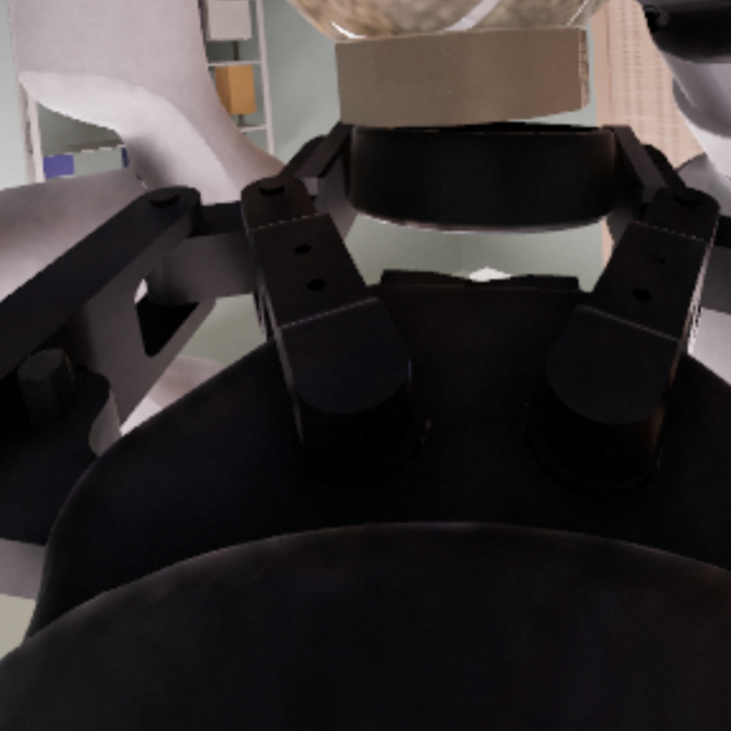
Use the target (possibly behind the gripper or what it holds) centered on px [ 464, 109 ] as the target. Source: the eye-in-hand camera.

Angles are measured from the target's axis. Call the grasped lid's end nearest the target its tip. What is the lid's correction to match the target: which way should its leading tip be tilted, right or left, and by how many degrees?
Left, 4.7 degrees
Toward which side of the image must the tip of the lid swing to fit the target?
Left
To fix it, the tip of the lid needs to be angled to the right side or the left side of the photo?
It needs to be angled to the left side.
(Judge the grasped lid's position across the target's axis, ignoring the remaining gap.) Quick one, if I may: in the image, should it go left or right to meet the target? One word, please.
left
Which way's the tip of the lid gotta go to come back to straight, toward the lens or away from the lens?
Toward
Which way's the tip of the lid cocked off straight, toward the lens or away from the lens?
Away
